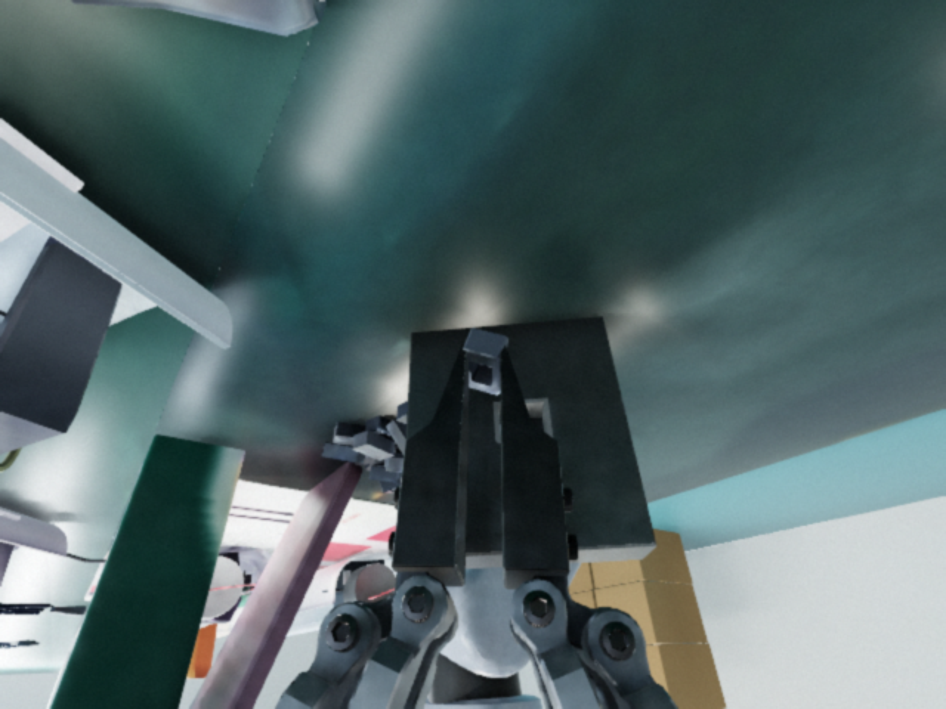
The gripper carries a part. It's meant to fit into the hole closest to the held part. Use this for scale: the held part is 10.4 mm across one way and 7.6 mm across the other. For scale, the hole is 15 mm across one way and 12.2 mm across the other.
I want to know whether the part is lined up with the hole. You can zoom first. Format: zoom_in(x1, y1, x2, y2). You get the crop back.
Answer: zoom_in(360, 280, 540, 460)
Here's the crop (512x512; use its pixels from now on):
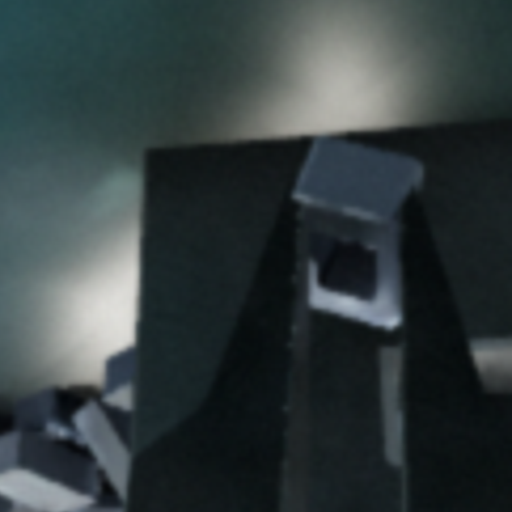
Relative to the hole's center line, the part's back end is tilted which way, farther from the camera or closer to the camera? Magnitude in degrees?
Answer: farther, 1°
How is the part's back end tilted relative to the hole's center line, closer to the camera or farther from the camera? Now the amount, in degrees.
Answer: farther, 1°
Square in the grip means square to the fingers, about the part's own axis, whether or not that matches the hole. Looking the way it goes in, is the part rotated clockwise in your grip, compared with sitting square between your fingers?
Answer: Yes
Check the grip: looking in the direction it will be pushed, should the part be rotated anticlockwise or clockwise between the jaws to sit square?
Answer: It should be rotated anticlockwise between the jaws.
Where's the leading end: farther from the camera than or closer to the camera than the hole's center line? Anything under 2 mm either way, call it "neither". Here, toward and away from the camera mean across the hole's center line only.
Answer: farther
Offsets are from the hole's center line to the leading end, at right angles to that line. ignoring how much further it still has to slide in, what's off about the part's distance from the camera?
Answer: it's too far
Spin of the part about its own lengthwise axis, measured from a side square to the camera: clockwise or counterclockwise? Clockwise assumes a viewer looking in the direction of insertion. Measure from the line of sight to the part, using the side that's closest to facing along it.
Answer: clockwise
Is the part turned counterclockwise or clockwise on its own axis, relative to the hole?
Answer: clockwise
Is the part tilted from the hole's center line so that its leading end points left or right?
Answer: left
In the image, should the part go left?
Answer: No
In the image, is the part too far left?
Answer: Yes
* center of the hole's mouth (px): (463,400)
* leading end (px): (359,288)
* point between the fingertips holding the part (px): (354,166)
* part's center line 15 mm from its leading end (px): (356,206)
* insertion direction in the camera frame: [0.10, 0.55, 0.83]
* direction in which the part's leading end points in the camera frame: [0.04, 0.57, 0.82]
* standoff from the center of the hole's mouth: 20 mm
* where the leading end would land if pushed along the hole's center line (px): (372,373)
